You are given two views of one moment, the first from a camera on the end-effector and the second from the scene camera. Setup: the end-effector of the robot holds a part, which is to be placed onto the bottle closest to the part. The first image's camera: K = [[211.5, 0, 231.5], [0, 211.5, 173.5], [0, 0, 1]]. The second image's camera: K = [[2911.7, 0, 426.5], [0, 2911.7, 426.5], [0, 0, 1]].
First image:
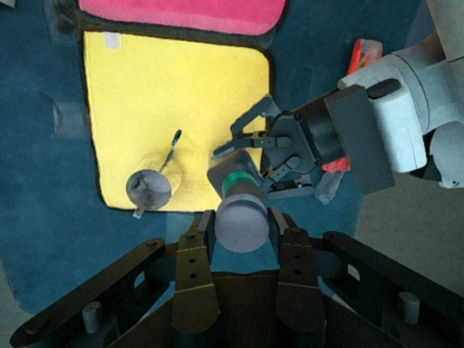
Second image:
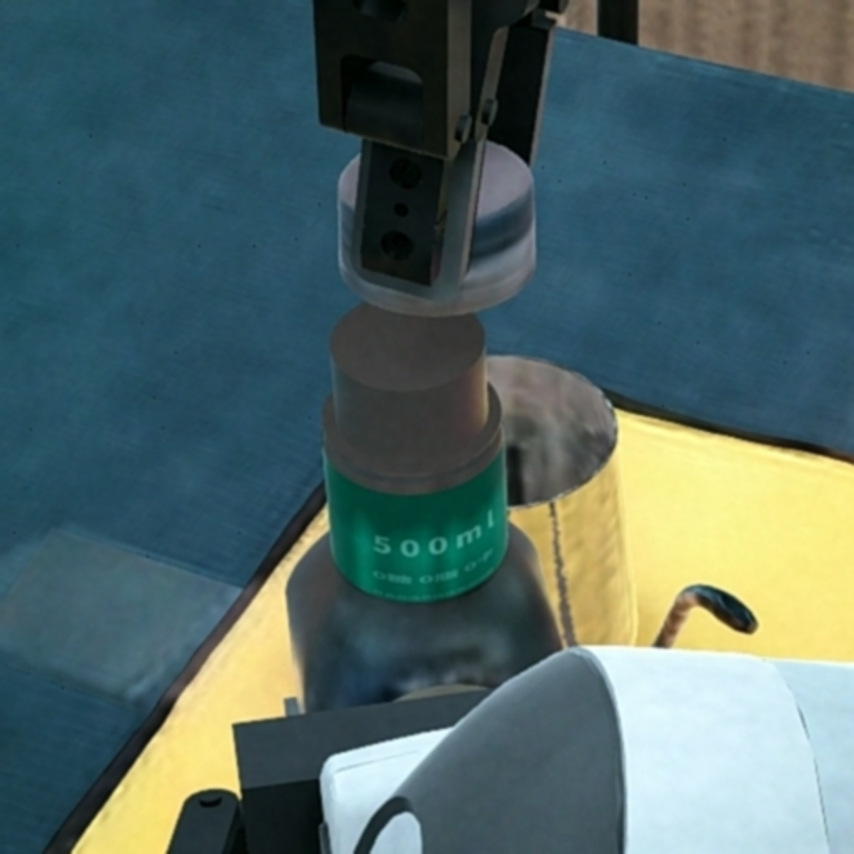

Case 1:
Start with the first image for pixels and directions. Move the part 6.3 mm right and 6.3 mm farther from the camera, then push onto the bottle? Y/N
No. Swing the part's tail end 6° right, pivoting on its leading end. Then make that move, and push it straight on.
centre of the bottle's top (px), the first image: (248, 211)
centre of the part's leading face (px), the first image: (241, 215)
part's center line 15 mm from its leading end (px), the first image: (241, 226)
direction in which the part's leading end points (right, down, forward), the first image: [0.02, -0.33, 0.94]
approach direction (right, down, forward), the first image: [-0.09, -0.31, 0.95]
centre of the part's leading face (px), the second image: (437, 265)
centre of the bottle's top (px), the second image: (407, 340)
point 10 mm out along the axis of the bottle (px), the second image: (404, 301)
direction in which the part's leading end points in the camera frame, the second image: [0.02, 0.83, 0.56]
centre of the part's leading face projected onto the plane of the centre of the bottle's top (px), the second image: (440, 321)
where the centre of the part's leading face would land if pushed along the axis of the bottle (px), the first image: (239, 207)
